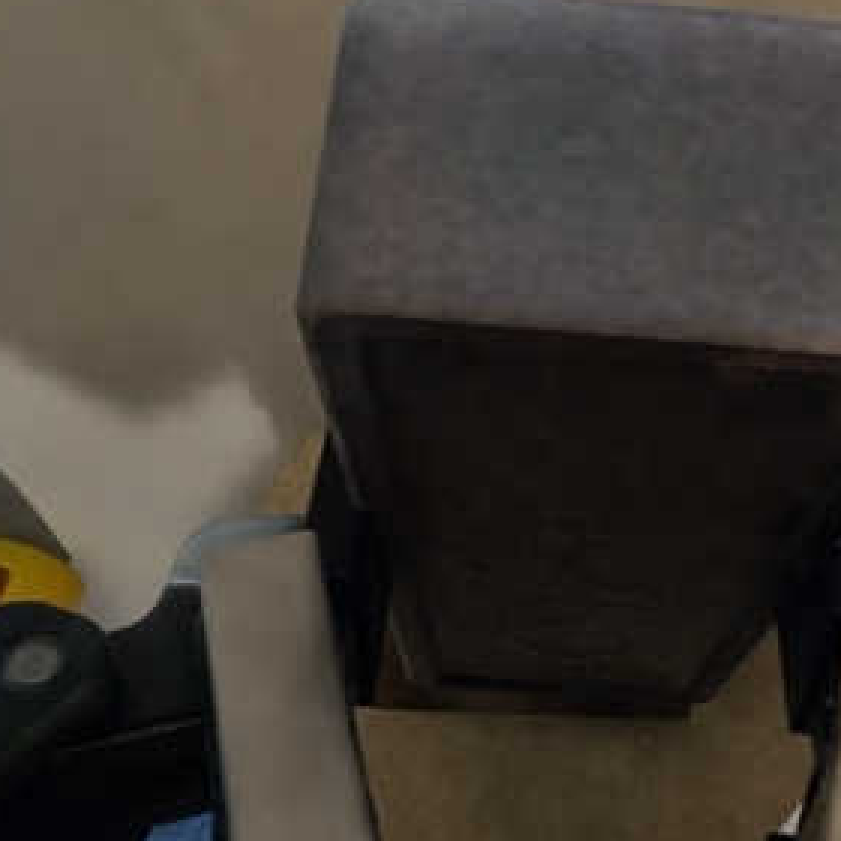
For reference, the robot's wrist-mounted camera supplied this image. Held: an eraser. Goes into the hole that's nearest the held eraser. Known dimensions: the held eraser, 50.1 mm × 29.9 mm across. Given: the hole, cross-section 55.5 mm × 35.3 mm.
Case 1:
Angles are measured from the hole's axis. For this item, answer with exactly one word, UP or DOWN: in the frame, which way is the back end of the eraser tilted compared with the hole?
UP

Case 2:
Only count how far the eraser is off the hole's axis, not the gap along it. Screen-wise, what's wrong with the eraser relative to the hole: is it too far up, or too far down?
It's too far down on the screen.

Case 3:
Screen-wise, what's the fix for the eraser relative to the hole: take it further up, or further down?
Take it further up on the screen.

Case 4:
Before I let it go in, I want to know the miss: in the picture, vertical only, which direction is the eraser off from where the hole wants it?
Down

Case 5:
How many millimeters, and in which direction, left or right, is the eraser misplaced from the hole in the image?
7 mm, right

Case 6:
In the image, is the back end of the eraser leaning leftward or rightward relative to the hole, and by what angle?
Rightward, 10°
